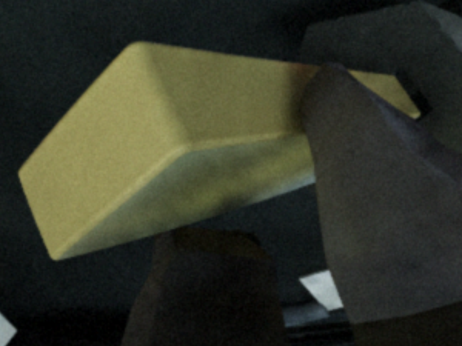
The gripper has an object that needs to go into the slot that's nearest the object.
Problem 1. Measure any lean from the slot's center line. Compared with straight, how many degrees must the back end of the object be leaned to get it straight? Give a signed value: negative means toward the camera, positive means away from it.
+6°
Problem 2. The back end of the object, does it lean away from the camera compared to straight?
No
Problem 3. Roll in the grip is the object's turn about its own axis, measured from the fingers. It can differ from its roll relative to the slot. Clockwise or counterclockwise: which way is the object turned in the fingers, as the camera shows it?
clockwise
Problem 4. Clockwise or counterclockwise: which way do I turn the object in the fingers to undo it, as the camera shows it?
counterclockwise
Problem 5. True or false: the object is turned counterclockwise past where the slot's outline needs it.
False
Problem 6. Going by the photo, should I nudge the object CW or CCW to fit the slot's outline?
Nudge it 2° CCW.
